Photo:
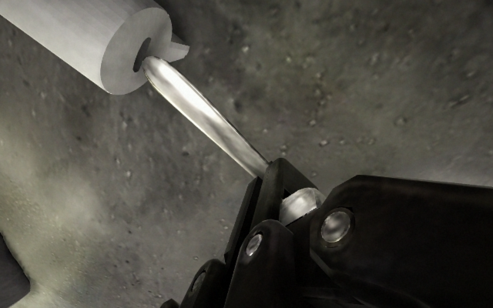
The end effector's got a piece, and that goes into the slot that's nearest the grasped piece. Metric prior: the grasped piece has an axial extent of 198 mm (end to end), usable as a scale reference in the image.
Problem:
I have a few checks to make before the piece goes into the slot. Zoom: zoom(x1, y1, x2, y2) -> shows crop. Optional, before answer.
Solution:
zoom(60, 0, 220, 160)
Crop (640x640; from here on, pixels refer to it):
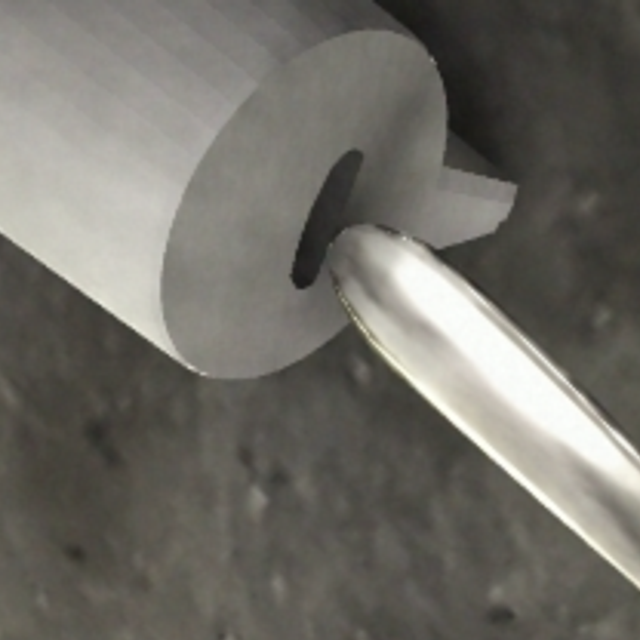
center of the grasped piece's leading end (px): (338,242)
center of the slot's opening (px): (322,222)
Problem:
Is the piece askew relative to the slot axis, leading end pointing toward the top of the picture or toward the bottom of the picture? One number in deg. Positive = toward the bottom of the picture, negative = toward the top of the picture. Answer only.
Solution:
-5
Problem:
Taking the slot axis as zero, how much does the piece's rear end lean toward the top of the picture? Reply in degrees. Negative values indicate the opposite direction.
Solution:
-5
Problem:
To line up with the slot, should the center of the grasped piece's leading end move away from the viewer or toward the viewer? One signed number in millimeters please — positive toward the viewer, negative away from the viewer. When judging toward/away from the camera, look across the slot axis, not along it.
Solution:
1.9
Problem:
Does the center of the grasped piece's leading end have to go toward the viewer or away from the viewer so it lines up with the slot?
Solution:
toward
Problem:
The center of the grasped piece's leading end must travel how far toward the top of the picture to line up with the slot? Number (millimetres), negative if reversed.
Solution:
0.5
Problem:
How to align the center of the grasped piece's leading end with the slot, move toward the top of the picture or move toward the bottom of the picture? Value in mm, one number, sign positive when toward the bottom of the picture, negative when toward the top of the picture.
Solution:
-0.5
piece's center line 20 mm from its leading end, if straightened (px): (518,381)
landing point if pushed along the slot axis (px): (328,234)
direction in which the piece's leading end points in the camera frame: [-0.73, -0.67, -0.11]
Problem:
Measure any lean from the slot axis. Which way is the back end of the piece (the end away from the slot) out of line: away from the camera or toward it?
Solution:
Toward it
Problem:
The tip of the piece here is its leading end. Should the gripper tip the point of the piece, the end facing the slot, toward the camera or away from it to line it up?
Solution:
Toward the camera
